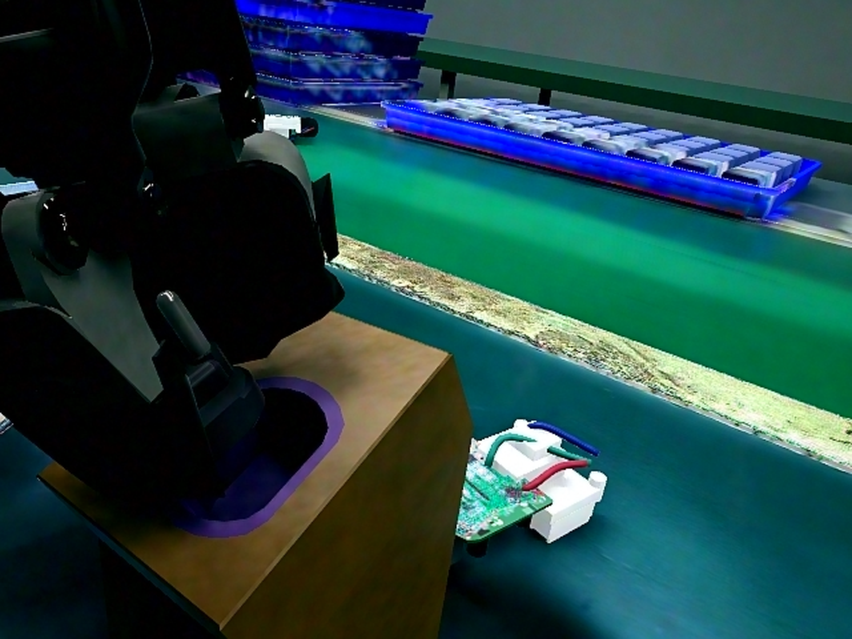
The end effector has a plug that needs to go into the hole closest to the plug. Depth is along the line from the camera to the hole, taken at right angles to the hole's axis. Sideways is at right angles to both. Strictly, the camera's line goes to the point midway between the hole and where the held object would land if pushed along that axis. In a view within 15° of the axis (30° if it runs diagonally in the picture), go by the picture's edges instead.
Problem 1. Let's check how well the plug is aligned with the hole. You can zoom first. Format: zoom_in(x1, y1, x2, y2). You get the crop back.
zoom_in(0, 199, 440, 639)
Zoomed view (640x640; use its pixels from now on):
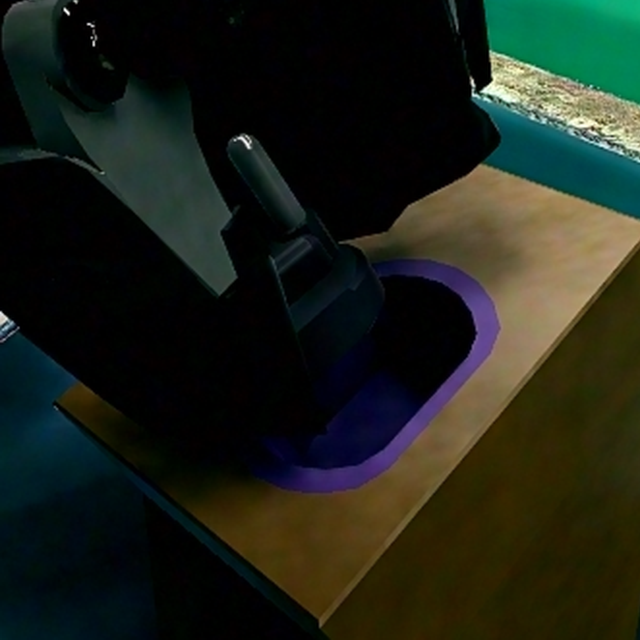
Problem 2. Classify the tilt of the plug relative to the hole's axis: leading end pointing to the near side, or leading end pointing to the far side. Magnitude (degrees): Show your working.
Leading end at (292, 344)
10 mm back along its center line: (252, 290)
If it were straight, that would be at (258, 297)
The difference has a component of 10.8 px to the far side
At about 4.68 px/mm, that's 10.8 / 4.68 = 2.3 mm
Its tail end leans asin(2.3 / 10) = 13° that way, so its leading end points to the near side
Answer: 13° to the near side
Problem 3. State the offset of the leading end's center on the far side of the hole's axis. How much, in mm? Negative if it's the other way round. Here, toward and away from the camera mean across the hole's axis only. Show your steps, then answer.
Leading end at (292, 344), hole at (363, 364)
Gap along the axis ≈ 3.8 mm
Pushed straight in, it lands at (304, 361)
Its miss has a component of 35.0 px to the far side
Scale that way ≈ 4.96 px/mm
Offset = 35.0 / 4.96 = 7.1 mm
Answer: 7.1
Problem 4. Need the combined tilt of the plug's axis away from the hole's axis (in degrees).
13
